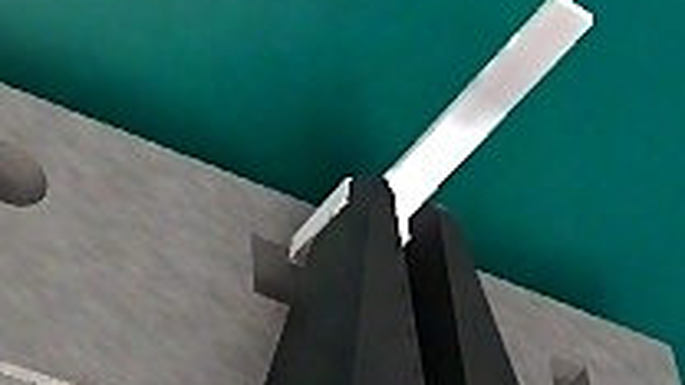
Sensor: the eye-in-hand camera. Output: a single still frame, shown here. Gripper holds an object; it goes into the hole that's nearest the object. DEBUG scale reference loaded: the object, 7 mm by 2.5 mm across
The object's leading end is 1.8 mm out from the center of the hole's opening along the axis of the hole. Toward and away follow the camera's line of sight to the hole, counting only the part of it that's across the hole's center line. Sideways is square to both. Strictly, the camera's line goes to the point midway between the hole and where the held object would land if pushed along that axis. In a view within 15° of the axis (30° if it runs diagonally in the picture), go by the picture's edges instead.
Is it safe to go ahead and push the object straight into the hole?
Not yet. Turn the object 12 degrees counterclockwise, as seen from its back end. Then push it straight in.
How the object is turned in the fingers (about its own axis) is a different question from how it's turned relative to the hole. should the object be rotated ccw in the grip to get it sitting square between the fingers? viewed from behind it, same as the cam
yes
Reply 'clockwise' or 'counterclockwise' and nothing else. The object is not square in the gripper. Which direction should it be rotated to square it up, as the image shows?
counterclockwise
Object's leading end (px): [331, 271]
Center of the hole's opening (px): [312, 284]
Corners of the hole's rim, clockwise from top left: [250, 233], [367, 277], [374, 336], [254, 292]
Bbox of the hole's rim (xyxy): [250, 233, 374, 336]
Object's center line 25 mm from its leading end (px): [545, 44]
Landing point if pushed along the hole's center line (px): [317, 286]
